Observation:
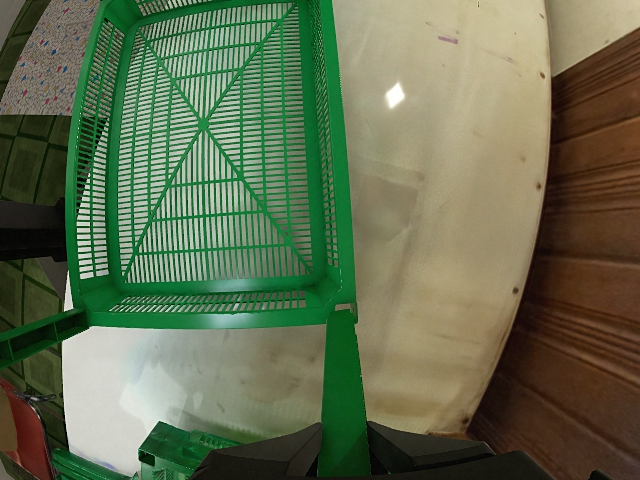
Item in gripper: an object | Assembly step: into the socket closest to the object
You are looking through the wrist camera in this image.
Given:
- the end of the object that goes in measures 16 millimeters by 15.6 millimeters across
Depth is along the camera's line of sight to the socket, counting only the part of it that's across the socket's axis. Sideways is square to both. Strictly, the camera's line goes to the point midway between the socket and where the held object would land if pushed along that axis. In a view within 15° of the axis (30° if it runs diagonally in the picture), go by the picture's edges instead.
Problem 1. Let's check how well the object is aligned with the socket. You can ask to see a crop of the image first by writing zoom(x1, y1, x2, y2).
zoom(290, 270, 390, 370)
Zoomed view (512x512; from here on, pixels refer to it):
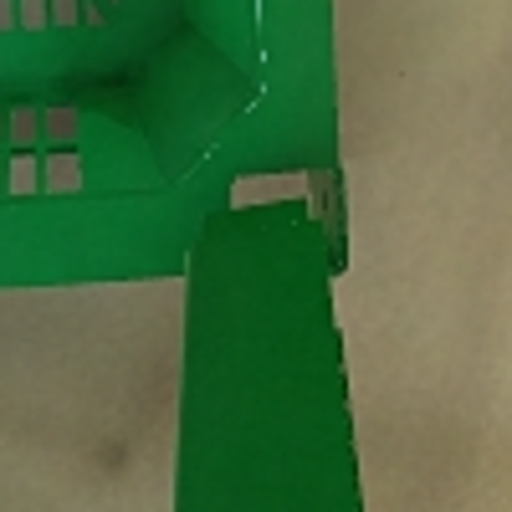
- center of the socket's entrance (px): [285, 224]
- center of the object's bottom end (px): [262, 252]
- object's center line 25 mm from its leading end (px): [265, 340]
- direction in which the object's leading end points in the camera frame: [0.04, -0.22, 0.97]
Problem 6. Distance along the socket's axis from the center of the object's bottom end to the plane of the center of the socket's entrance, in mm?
Hard to tell from this far: about 9 to 34 mm. A closer look would settle it.
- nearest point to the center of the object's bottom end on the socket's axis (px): [299, 247]
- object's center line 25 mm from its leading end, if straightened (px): [287, 304]
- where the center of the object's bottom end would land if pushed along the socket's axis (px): [250, 228]
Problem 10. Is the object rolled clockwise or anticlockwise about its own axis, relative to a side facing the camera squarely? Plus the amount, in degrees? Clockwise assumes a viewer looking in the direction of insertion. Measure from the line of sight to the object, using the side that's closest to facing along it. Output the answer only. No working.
anticlockwise, 7°
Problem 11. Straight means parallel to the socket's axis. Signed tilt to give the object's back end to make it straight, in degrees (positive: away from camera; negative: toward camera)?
-8°
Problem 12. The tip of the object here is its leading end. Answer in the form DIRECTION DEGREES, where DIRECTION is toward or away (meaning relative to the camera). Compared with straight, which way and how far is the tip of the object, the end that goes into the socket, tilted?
toward 8
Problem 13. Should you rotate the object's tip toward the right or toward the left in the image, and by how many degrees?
Toward the left, 11°
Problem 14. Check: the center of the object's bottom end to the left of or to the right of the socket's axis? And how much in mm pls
left, 5.0 mm
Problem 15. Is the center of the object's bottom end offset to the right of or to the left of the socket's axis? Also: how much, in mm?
left, 5.0 mm
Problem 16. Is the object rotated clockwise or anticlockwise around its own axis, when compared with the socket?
anticlockwise
